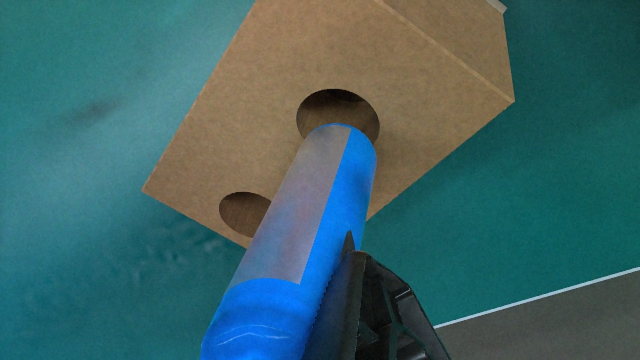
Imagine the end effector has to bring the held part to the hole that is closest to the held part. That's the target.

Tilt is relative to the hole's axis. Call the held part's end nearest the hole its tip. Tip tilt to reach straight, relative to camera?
15° toward the camera.

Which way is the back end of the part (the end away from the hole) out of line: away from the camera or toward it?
Toward it

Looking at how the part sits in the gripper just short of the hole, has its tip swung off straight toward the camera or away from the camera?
Its tip has swung 15° away from the camera.

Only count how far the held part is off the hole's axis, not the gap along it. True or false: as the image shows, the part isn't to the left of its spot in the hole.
True

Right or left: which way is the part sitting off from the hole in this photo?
right

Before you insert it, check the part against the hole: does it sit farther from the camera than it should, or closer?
Farther
